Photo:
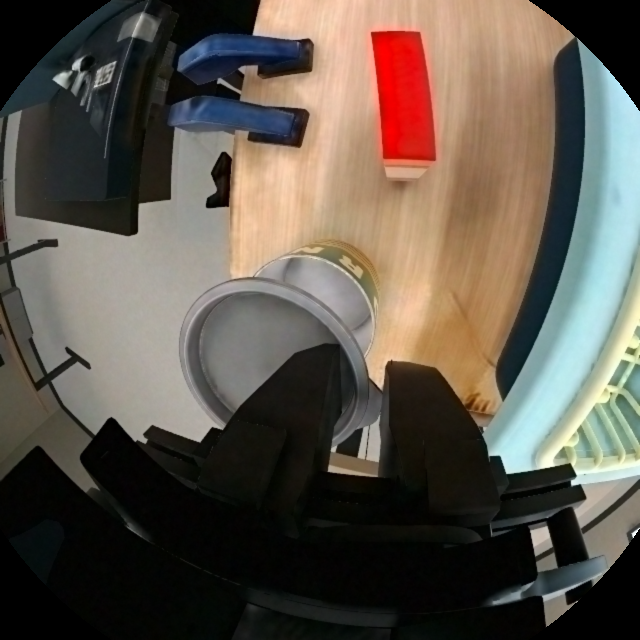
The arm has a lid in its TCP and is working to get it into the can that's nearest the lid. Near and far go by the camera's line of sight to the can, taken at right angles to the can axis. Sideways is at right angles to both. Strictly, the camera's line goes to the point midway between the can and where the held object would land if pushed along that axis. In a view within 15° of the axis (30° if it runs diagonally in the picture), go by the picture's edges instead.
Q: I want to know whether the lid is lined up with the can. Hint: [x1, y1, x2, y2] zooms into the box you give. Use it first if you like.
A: [170, 190, 420, 440]
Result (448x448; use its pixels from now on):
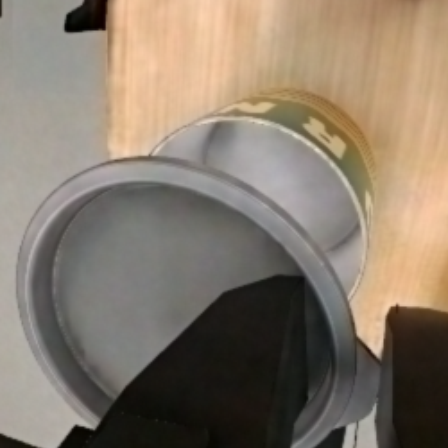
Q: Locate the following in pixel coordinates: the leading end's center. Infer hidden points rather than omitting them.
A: (181,323)
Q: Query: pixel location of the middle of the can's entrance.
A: (240,240)
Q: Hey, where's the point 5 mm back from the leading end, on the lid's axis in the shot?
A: (171,337)
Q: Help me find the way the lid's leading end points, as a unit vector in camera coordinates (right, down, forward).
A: [0.21, -0.35, 0.91]
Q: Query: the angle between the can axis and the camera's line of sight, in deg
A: 32
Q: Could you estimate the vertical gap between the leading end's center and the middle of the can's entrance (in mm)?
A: 36.8
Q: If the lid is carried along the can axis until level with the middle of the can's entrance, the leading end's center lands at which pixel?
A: (241,240)
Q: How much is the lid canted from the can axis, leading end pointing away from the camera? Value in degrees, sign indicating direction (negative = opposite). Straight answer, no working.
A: +6
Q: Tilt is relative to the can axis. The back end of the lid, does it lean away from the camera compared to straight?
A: No
